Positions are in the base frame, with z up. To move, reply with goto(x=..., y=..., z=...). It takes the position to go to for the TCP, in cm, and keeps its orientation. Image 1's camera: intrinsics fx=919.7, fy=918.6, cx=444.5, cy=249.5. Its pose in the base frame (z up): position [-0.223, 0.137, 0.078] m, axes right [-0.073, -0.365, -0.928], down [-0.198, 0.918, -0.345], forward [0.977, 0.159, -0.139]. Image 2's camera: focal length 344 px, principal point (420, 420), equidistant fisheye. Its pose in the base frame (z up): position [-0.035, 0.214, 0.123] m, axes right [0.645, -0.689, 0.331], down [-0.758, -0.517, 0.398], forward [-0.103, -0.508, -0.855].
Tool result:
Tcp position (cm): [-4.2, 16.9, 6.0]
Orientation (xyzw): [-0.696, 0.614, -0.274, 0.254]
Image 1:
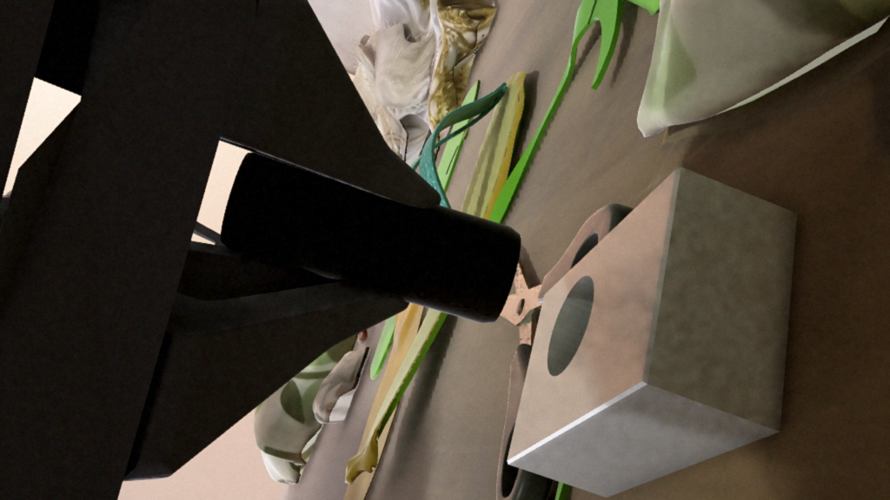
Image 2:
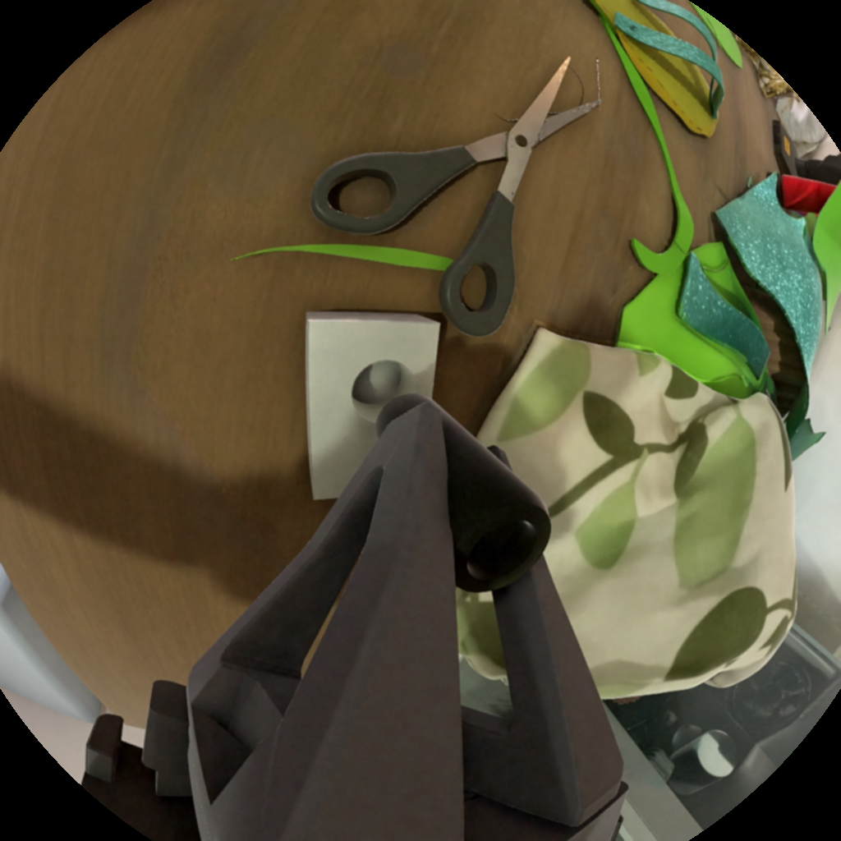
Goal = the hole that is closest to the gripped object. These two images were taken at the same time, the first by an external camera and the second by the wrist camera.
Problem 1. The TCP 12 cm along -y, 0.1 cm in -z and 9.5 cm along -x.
goto(x=-13.7, y=4.9, z=5.9)
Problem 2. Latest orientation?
[-0.696, 0.614, -0.274, 0.254]
